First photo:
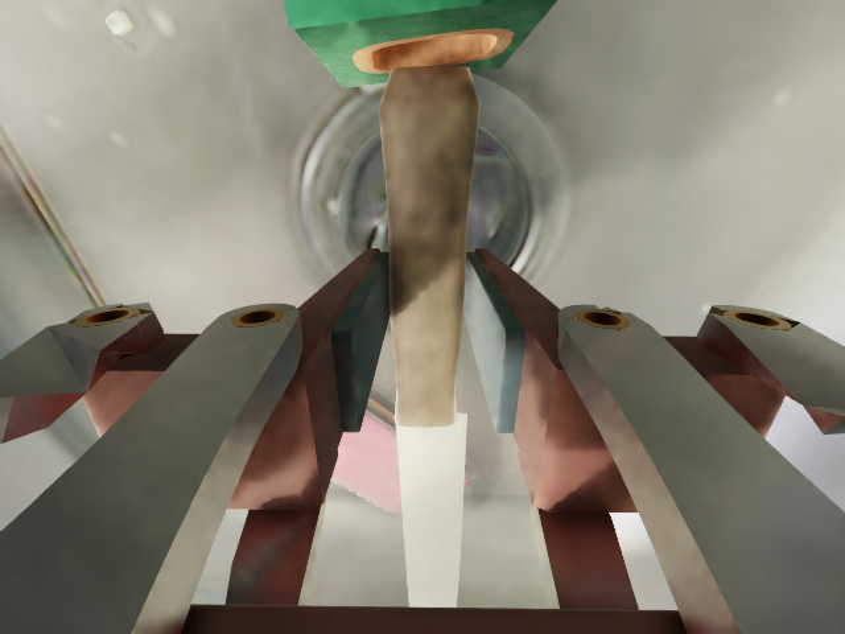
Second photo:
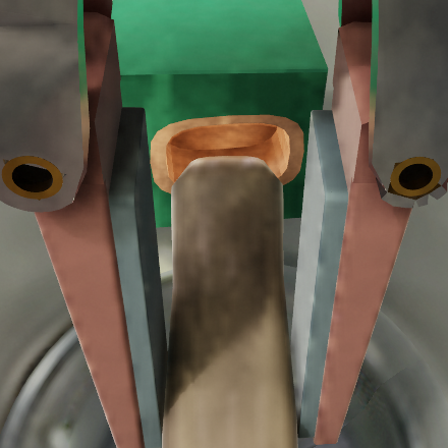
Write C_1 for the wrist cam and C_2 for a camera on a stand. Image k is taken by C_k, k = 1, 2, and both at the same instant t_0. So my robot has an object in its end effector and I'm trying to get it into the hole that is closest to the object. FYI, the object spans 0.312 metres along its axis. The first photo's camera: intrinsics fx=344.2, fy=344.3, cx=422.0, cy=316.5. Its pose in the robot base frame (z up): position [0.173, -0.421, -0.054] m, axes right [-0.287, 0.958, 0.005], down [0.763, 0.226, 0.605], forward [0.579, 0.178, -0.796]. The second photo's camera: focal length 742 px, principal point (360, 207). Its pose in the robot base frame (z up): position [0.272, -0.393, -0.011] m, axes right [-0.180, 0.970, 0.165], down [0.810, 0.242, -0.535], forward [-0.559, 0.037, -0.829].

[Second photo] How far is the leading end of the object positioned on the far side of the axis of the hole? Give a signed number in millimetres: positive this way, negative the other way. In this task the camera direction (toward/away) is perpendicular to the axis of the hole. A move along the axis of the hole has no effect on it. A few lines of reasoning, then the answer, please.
The second photo: leading end at (228, 171), hole at (229, 157)
The first photo: leading end at (430, 65), hole at (431, 53)
Let g be the gap along the axis, d the offset away from the second photo's camera, and s the offset to the right in the second photo
s ≈ -0.8 mm
In the second photo it looks 3.1 mm out along the axis: 0.65 g + 0.76 d = 3.1
In the first photo it looks 2.2 mm out along the axis: 0.97 g + 0.24 d - 0.03 s = 2.2
Solving: g = 1.6 mm, d = 2.7 mm
Answer: +2.7
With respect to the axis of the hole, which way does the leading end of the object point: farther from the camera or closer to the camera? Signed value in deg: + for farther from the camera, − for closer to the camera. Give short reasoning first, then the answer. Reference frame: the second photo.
If it were straight, the object would be seen about 41° from end-on
It's seen about 43° from end-on
Its rear end leans 43 - 41 = 2° farther from the camera, so its leading end points closer to the camera
Answer: -2
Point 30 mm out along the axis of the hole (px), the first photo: (442, 194)
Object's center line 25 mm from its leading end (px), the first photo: (428, 180)
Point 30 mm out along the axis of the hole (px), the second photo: (247, 251)
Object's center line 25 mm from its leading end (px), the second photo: (229, 253)
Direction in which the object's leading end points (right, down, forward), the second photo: [-0.13, -0.72, 0.68]
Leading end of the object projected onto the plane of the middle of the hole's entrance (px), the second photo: (227, 166)
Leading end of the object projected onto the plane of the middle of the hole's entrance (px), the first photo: (429, 57)
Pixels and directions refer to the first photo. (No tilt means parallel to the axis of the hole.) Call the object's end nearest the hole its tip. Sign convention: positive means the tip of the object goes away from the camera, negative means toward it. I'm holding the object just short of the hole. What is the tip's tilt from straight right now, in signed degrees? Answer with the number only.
-2
